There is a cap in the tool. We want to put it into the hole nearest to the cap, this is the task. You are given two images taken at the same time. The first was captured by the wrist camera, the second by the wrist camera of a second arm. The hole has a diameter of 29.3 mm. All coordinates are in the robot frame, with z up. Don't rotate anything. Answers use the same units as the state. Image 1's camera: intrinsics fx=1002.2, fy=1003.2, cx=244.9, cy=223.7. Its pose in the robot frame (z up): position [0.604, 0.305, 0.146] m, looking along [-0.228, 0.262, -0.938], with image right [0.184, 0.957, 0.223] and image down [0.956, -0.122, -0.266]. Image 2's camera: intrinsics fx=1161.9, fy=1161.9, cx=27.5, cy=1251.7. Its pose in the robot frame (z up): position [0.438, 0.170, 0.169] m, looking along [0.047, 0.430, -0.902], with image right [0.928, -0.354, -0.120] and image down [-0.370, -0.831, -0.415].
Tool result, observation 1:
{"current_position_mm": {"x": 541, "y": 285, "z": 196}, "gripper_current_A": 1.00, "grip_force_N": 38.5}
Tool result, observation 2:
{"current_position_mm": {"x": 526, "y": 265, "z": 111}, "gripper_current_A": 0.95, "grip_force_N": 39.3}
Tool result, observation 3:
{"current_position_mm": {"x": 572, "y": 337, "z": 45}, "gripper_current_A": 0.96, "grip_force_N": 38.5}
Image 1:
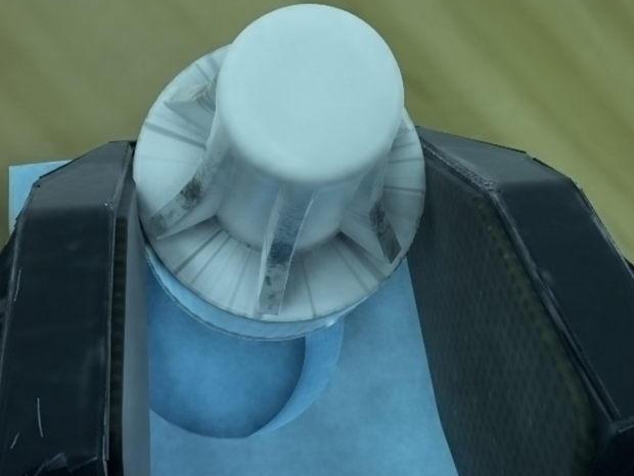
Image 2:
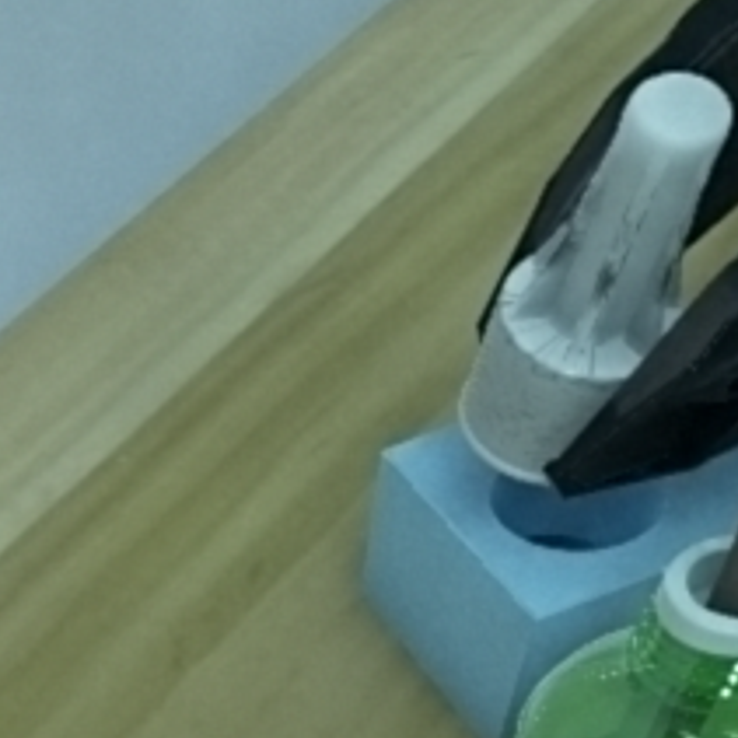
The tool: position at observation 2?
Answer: {"x": 526, "y": 265, "z": 111}
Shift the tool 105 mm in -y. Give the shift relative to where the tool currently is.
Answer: {"x": 0, "y": -105, "z": 0}
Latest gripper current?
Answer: 0.96 A
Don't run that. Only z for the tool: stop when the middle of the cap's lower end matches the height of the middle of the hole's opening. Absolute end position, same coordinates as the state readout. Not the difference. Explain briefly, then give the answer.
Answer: Now at {"x": 572, "y": 337, "z": 45}
Move by {"x": 0, "y": 0, "z": -14}
x: 572 + 0 = 572
y: 337 + 0 = 337
z: 45 - 14 = 31
Final answer: {"x": 572, "y": 337, "z": 31}
